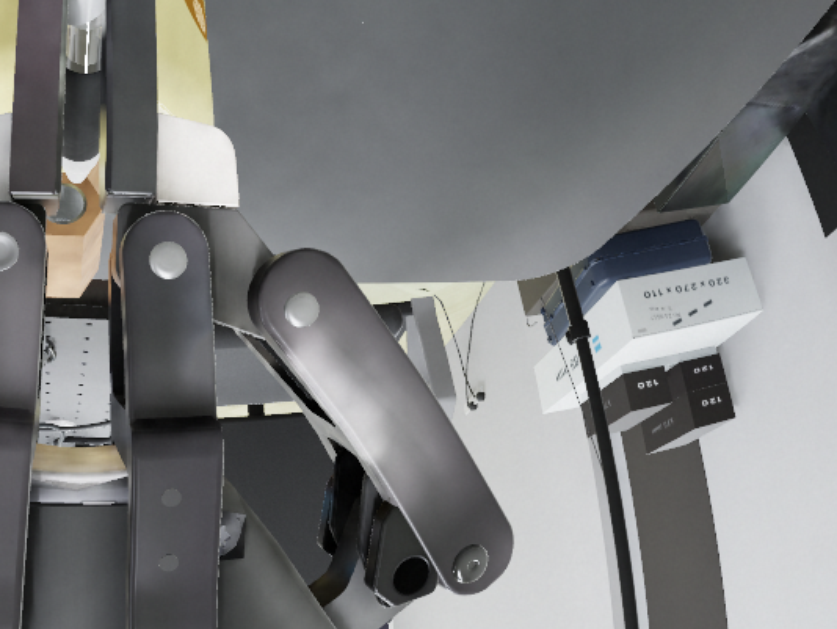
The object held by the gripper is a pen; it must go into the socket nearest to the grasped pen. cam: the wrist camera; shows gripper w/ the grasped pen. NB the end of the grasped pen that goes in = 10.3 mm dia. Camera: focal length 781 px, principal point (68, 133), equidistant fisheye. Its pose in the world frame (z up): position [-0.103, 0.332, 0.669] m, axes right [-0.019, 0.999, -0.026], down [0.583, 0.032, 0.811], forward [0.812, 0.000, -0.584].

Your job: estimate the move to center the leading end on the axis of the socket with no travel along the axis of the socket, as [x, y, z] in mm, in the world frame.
[0.0, -3.1, -10.0]
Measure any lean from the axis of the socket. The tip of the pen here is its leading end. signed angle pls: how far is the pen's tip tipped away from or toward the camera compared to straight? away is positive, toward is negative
+9°
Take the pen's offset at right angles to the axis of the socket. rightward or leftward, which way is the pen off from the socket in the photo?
rightward
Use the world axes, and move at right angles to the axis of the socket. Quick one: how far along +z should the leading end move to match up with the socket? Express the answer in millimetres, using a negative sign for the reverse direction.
-10.0
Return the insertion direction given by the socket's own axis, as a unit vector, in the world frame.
[1.00, 0.00, 0.00]
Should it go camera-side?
No.
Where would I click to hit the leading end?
(76, 175)
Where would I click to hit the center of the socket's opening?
(63, 203)
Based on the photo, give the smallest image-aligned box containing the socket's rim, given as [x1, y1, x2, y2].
[42, 185, 83, 221]
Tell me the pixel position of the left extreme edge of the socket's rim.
(42, 202)
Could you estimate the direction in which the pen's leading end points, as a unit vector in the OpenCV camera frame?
[-0.02, 0.46, 0.89]
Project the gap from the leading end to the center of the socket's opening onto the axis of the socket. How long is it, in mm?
29.6 mm
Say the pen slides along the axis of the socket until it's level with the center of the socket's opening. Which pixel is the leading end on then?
(73, 236)
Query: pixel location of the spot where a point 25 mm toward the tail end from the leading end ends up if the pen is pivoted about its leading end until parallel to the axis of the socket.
(79, 109)
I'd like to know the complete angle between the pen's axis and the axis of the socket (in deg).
9
